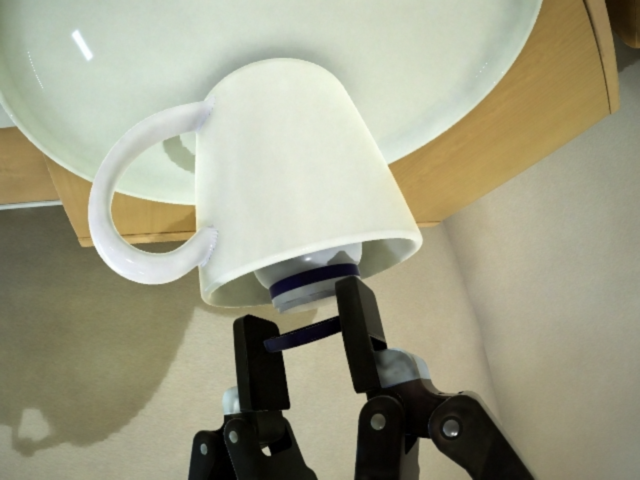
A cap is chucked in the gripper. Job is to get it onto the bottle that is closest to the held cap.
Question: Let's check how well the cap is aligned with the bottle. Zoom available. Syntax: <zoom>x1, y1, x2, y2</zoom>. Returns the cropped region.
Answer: <zoom>140, 210, 380, 450</zoom>
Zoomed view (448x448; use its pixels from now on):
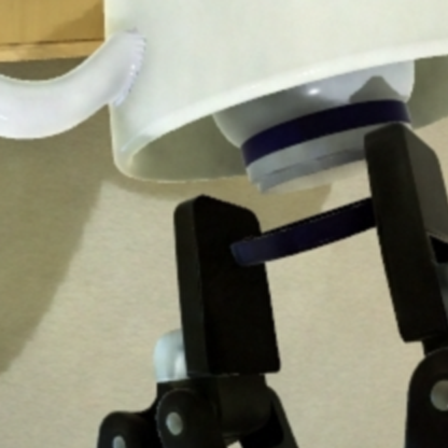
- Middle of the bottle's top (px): (336, 175)
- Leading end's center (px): (323, 214)
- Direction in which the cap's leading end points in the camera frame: [-0.32, -0.92, 0.23]
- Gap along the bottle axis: 7.9 mm
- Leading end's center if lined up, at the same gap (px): (346, 209)
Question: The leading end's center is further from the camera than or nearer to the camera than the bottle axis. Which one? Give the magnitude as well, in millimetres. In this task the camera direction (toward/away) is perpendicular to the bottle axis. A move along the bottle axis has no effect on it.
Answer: Can't tell exactly from this view: somewhere between 13.0 mm nearer and 5.0 mm further. I'd look again from closer, or from another side.
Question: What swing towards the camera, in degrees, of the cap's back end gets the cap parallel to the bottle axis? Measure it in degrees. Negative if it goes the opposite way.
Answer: 3.5
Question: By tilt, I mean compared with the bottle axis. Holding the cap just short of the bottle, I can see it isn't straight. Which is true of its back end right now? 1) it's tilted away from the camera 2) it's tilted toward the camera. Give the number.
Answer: 1
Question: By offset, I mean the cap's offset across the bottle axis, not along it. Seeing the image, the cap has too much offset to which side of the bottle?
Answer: The left
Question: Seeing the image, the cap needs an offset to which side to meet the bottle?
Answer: The right
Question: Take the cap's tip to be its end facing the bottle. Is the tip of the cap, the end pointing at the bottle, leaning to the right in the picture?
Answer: No
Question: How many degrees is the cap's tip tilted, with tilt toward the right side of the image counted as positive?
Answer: -3.5°
